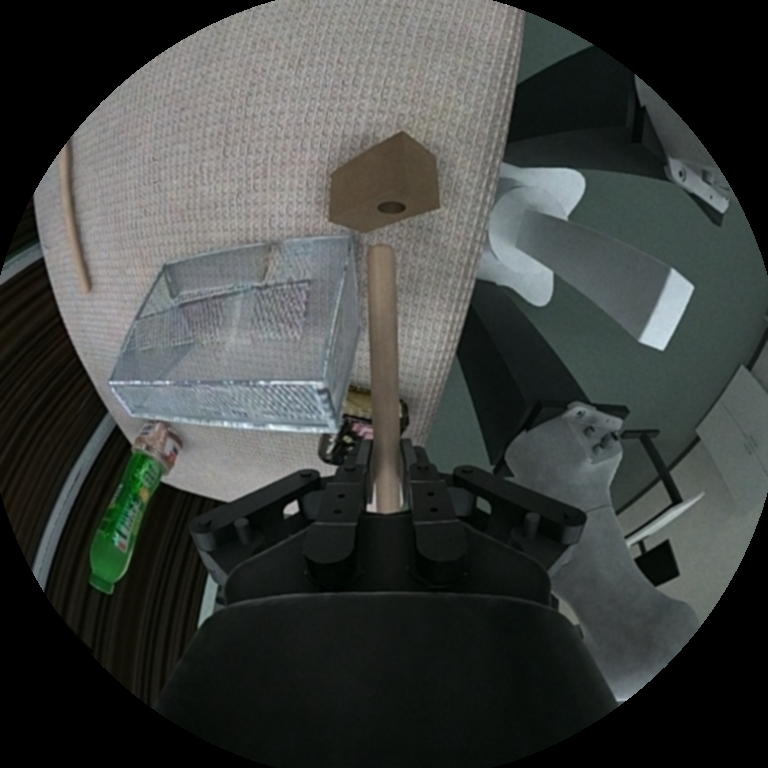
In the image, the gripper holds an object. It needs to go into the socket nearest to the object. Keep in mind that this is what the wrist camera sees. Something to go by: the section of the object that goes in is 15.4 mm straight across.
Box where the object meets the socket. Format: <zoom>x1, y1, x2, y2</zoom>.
<zoom>290, 130, 480, 320</zoom>
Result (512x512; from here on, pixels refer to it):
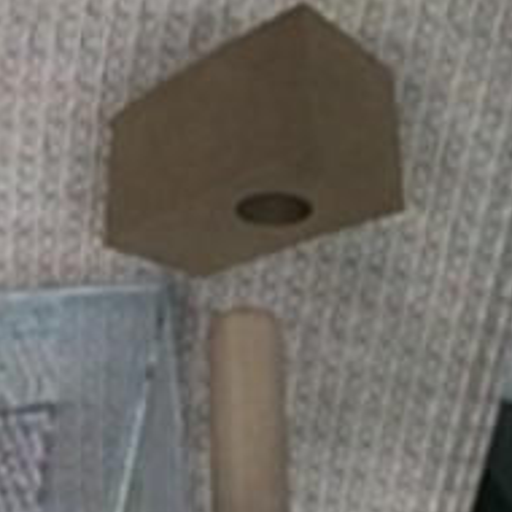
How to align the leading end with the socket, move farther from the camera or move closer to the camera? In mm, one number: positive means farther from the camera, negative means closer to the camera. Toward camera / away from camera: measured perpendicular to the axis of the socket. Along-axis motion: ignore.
4.6
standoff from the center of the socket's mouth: 26.4 mm
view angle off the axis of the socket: 61.8°
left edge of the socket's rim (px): [235, 210]
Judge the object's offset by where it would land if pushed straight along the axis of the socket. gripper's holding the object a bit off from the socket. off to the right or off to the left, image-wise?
to the left
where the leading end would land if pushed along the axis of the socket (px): [244, 200]
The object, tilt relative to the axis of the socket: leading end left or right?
left
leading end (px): [244, 312]
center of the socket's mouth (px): [273, 210]
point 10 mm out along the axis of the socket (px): [274, 249]
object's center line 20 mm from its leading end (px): [247, 405]
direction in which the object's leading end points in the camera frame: [-0.03, -0.99, -0.14]
